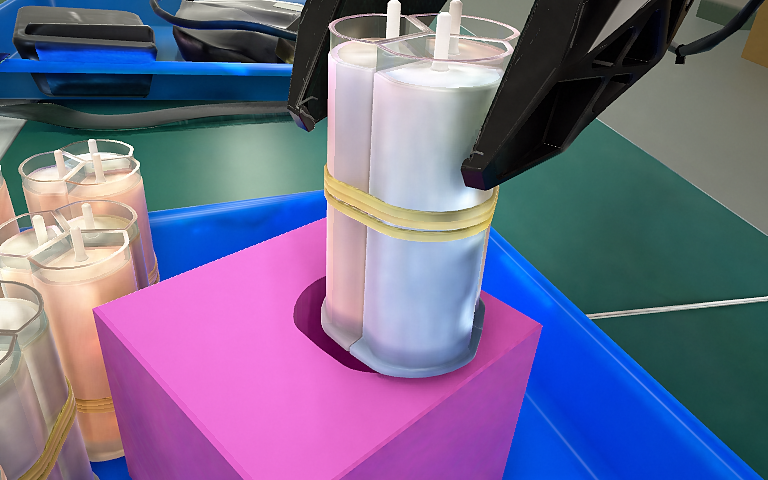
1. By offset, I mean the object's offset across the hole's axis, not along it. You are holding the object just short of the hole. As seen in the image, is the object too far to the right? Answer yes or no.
Yes

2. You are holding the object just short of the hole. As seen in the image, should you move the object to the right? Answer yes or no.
No

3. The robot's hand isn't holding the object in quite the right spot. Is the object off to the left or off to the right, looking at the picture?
It's off to the right.

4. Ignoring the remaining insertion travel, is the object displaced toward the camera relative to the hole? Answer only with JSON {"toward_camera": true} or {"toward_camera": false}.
{"toward_camera": true}

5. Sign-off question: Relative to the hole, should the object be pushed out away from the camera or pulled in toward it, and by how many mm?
Out away from the camera, 2.3 mm
